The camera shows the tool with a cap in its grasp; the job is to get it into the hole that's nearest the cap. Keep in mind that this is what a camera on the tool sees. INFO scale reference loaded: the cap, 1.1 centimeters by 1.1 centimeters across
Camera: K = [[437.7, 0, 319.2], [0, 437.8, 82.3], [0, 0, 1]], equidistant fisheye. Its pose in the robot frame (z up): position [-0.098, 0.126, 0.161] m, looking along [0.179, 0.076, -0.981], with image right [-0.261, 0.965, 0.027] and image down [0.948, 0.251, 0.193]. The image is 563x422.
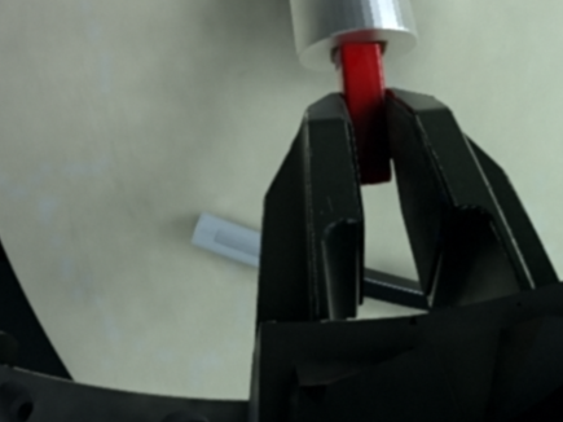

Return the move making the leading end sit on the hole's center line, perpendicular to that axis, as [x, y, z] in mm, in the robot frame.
[1.7, 1.7, -4.4]

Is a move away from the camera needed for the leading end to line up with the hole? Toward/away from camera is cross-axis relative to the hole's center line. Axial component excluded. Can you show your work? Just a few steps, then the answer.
Leading end at [356, 50], hole at [358, 52]
Gap along the axis ≈ 1.0 mm
Pushed straight in, it lands at [355, 46]
Its miss has a component of 6.0 px toward the camera
Scale that way ≈ 1.21 px/mm
Offset = 6.0 / 1.21 = 5.0 mm
Answer: yes

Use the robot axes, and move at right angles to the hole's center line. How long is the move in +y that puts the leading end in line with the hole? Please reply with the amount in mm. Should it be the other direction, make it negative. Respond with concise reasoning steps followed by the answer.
Move right ≈ 0.4 mm, along [-0.43, 0.90, 0.09]
Move away from the camera ≈ 5.0 mm, along [0.37, 0.27, -0.89]
y: 0.4 × 0.9 + 5.0 × 0.27 = 1.7 mm
Answer: +1.7

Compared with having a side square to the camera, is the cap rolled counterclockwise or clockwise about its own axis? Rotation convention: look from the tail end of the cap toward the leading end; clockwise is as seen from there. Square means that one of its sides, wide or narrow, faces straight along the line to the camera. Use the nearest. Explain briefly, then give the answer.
Across its leading end, its midline runs from [336, 51] to [376, 50]
Square to the camera, that would run from [335, 52] to [377, 48]
So it's rolled about 14° clockwise
Answer: clockwise

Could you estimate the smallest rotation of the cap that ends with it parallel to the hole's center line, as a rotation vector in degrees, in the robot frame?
[-2, -1, 3]

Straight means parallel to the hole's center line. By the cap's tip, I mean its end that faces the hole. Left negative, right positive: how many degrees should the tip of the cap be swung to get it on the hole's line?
-4°

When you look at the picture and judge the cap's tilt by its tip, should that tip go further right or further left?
The tip should go further left.
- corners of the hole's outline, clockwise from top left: [331, 47], [387, 39], [382, 57], [332, 64]
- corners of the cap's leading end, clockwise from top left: [339, 43], [381, 42], [371, 56], [332, 57]
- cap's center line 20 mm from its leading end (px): [364, 125]
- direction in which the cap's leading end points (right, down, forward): [-0.07, -0.96, 0.27]
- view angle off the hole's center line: 71 degrees
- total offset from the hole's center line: 5.0 mm
